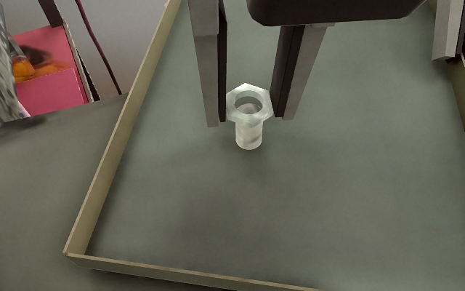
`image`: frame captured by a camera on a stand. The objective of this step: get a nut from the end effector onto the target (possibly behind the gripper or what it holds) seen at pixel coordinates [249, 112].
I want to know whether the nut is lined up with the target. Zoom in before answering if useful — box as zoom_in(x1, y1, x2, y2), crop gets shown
zoom_in(200, 60, 300, 160)
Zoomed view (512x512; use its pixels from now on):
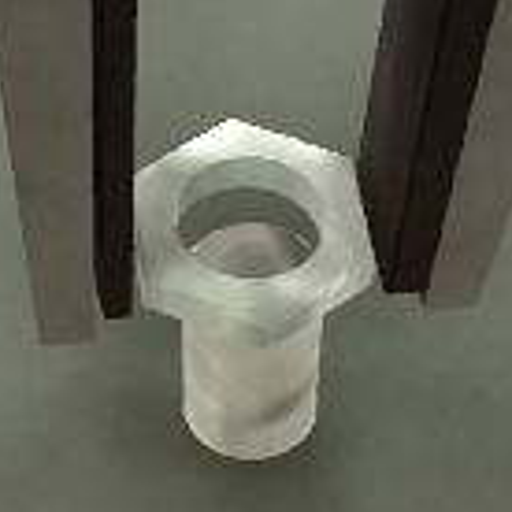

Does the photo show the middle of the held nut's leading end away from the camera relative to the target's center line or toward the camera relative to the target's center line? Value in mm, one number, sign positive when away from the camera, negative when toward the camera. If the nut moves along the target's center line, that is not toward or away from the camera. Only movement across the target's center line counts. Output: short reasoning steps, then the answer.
Lower end at (247, 245), target at (253, 271)
Gap along the axis ≈ 1.9 mm
Pushed straight on, it lands at (247, 262)
Its miss has a component of 8.9 px away from the camera
Scale that way ≈ 9.97 px/mm
Offset = 8.9 / 9.97 = 0.9 mm
So: 0.9

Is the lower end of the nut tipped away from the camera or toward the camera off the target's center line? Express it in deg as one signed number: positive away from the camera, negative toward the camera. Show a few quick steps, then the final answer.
Lower end at (247, 245)
10 mm back along its center line: (255, 160)
If it were straight, that would be at (249, 152)
The difference has a component of 7.9 px toward the camera
At about 10.23 px/mm, that's 7.9 / 10.23 = 0.8 mm
Its tail end leans asin(0.8 / 10) = 5° that way, so its lower end points away from the camera
So: 5
